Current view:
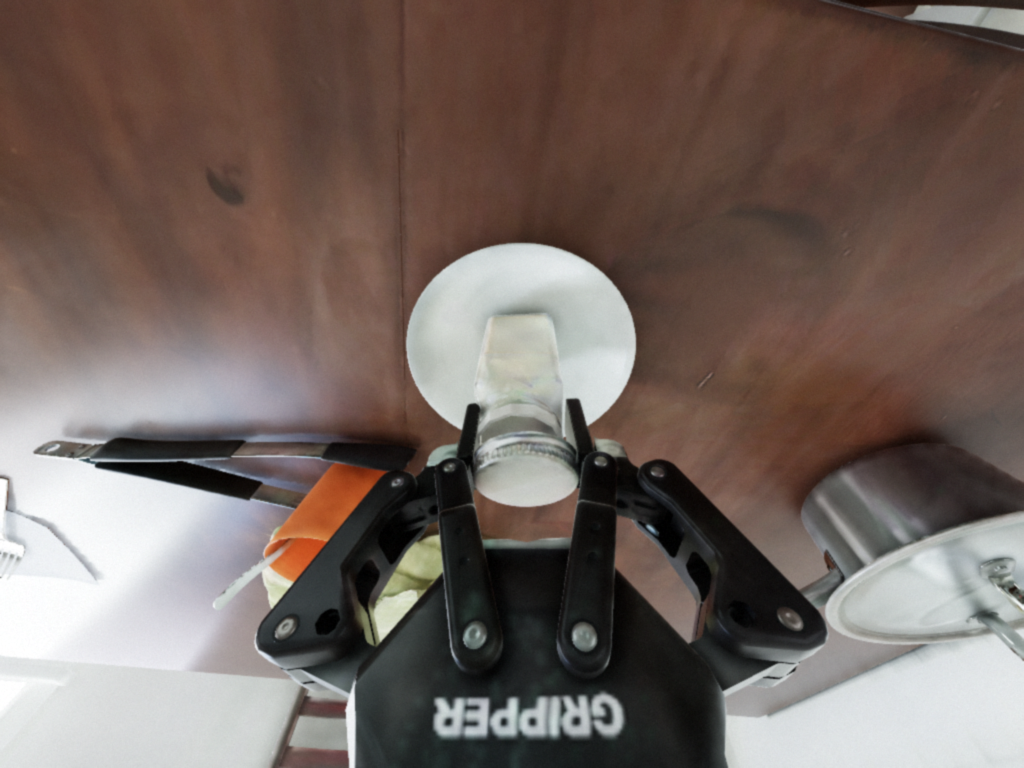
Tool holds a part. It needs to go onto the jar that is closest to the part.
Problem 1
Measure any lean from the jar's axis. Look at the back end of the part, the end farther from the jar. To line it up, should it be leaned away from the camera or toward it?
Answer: Toward it

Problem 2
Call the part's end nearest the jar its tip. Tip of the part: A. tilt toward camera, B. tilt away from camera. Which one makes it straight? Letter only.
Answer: B

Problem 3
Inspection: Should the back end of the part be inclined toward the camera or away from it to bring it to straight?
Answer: The back end should be inclined 11° toward the camera.

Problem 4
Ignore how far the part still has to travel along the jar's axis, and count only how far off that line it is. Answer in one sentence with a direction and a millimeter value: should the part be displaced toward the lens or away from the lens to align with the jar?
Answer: It should be displaced 2 mm toward the lens.

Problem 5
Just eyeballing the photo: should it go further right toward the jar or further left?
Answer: It should go further left.

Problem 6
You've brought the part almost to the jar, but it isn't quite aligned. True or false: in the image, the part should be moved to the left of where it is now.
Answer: True

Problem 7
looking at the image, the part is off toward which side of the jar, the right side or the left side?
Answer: the right side
